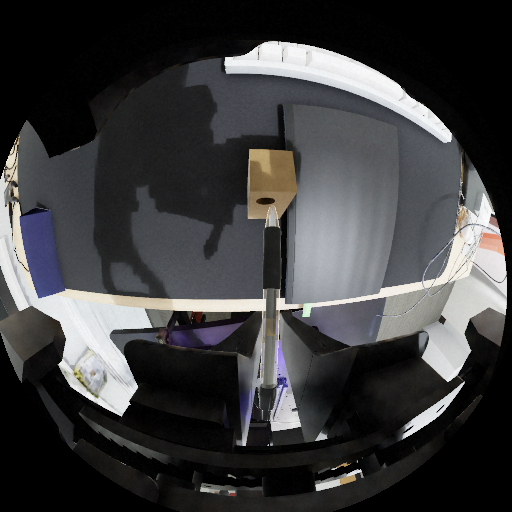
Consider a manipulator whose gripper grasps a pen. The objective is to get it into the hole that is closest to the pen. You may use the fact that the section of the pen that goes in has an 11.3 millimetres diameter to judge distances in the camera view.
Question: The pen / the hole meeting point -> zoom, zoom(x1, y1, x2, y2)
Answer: zoom(220, 160, 320, 260)
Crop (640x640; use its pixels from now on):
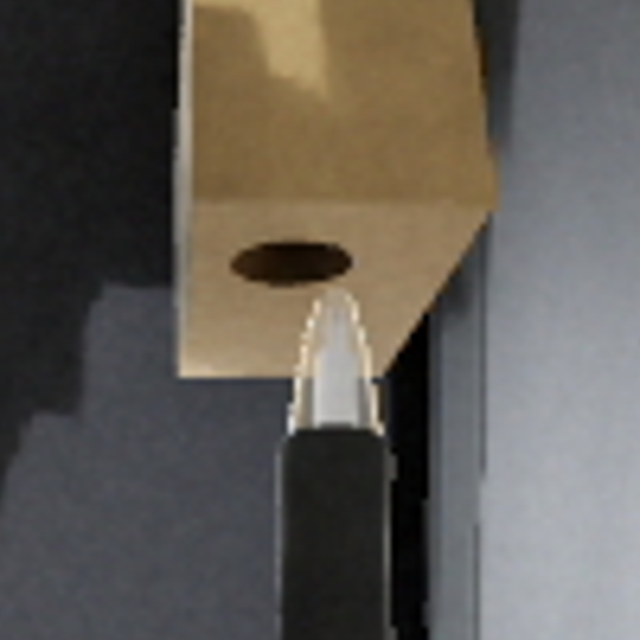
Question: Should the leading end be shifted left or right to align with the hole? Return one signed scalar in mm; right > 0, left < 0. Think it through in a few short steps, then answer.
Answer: Leading end at [334, 298], hole at [291, 264]
Gap along the axis ≈ 3.1 mm
Pushed straight in, it lands at [333, 271]
Its miss has a component of 41.3 px right
Scale that way ≈ 9.46 px/mm
Offset = 41.3 / 9.46 = 4.4 mm
=> -4.4
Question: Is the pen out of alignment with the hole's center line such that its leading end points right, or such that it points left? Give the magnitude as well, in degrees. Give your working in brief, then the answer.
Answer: Leading end at [334, 298]
30 mm back along its center line: [334, 568]
If it were straight, that would be at [346, 578]
The difference has a component of 12.4 px left
At about 10.09 px/mm, that's 12.4 / 10.09 = 1.2 mm
Its back end leans asin(1.2 / 30) = 2° that way, so its leading end points right
=> right, 2 degrees
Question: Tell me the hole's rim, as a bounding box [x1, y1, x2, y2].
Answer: [229, 240, 353, 286]
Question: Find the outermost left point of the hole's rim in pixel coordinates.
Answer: [229, 267]
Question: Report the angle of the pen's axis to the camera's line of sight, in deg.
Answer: 60 degrees
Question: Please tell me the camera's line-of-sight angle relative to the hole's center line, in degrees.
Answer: 68 degrees
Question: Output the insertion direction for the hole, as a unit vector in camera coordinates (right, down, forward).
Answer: [-0.02, -1.00, 0.09]
